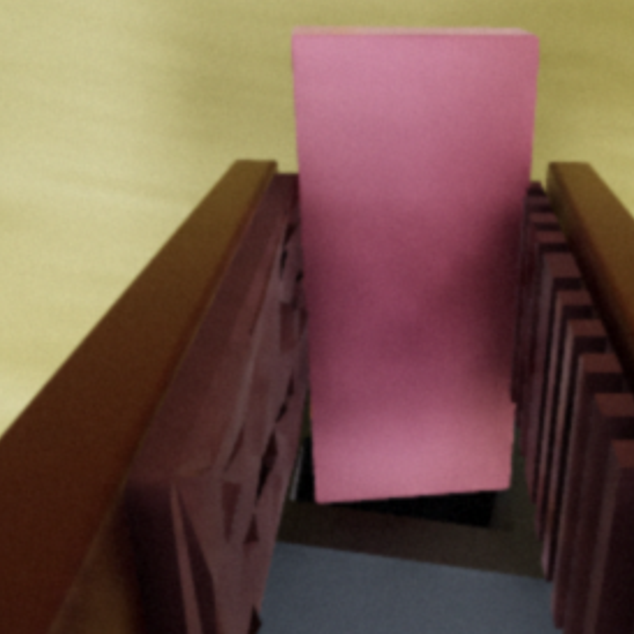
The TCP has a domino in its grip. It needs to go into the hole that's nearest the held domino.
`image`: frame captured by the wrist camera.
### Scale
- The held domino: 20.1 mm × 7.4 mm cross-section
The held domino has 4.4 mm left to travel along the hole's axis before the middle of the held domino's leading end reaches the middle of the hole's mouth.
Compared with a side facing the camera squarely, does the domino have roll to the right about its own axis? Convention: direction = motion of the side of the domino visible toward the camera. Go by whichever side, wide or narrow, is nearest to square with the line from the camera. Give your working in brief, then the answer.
Across its leading end, its midline runs from (315, 482) to (502, 469)
Square to the camera, that would run from (316, 475) to (504, 475)
So it's rolled about 7° to the right
Answer: yes
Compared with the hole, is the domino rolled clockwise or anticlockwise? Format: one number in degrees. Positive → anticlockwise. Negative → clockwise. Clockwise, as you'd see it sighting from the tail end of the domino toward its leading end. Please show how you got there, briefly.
Across its leading end, its midline runs from (315, 482) to (502, 469)
Matched to the hole, that would run from (316, 475) to (504, 476)
So it's rolled about 8° anticlockwise
Answer: 8
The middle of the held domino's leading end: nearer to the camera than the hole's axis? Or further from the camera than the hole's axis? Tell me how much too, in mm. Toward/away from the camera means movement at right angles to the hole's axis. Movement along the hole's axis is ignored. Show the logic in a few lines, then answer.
Leading end at (410, 475), hole at (404, 482)
Gap along the axis ≈ 4.4 mm
Pushed straight in, it lands at (403, 508)
Its miss has a component of 25.5 px nearer to the camera
Scale that way ≈ 5.56 px/mm
Offset = 25.5 / 5.56 = 4.6 mm
Answer: 4.6 mm nearer
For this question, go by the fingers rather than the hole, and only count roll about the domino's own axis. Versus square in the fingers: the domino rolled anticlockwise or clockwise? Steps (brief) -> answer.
Across its leading end, its midline runs from (315, 482) to (502, 469)
Square in the fingers, that would run from (316, 476) to (504, 475)
So it's rolled about 7° anticlockwise
Answer: anticlockwise
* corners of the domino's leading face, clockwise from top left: (315, 462), (495, 449), (510, 490), (315, 505)
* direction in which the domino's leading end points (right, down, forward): [-0.02, 0.91, 0.41]
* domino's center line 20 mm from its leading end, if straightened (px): (447, 308)
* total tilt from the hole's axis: 10°
